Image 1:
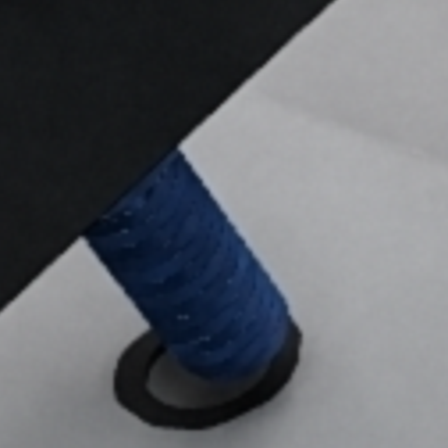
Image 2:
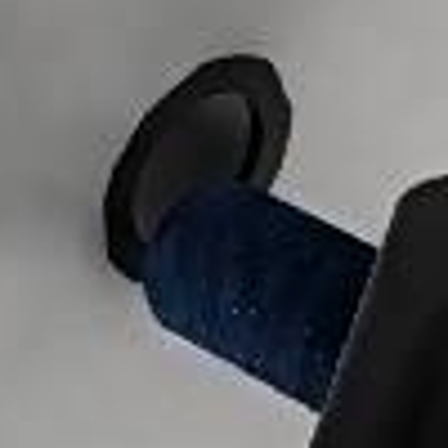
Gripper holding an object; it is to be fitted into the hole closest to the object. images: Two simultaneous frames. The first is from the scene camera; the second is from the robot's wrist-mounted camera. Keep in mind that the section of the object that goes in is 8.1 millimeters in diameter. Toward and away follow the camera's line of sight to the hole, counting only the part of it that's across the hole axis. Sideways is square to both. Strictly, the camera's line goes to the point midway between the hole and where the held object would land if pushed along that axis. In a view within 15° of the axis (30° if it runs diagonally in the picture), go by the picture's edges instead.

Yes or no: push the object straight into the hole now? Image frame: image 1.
No. Swing the object's rear end 14° right and 8° away from the camera, pivoting on its leading end. Shift the object 2.2 mm left and 2.2 mm away from the camera. Then push it straight in.
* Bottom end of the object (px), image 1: (234, 333)
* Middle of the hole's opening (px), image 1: (207, 362)
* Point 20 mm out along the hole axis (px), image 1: (135, 126)
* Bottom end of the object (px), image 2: (208, 256)
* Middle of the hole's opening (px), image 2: (198, 171)
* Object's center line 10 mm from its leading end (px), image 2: (336, 321)
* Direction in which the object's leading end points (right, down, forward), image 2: [-0.57, -0.19, 0.80]
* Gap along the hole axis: 3.5 mm
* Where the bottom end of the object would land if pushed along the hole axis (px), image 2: (159, 221)
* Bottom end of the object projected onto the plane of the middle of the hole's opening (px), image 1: (245, 373)
